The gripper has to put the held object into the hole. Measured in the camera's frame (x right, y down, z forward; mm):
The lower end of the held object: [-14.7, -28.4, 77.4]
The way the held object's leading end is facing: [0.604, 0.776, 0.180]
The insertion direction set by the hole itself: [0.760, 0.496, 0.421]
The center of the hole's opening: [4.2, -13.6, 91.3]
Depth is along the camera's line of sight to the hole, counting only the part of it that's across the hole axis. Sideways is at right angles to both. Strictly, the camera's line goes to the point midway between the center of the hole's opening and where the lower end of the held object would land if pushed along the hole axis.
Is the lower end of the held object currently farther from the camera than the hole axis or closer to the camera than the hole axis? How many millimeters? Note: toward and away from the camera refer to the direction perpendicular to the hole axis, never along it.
Closer, 2.1 mm
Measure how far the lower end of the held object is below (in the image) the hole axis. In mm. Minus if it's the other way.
-2.4
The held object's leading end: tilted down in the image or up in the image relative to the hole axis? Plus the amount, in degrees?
Down, 16 deg
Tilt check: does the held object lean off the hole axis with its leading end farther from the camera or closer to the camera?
Closer
